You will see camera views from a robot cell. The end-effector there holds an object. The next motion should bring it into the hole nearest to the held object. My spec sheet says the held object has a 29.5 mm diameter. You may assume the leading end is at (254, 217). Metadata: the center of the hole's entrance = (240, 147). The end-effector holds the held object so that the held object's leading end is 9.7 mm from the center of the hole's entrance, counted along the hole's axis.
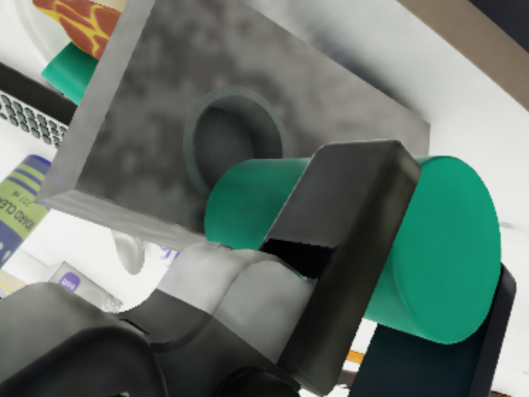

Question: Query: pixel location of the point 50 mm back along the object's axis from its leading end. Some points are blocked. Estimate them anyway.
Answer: (407, 239)
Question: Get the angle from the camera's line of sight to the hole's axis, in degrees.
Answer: 35.3°
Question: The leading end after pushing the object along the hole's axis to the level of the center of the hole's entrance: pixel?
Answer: (233, 219)
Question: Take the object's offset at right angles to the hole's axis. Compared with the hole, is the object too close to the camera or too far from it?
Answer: Too close
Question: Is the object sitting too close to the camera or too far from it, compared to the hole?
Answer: Too close
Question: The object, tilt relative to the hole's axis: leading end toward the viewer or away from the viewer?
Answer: away
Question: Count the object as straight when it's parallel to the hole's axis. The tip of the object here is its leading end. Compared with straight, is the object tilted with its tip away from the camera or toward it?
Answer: It's tilted with its tip away from the camera.
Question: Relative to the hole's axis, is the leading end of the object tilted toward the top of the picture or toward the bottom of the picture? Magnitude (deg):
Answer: up, 7.3°
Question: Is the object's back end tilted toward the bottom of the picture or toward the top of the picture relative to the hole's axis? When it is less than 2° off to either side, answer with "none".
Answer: down
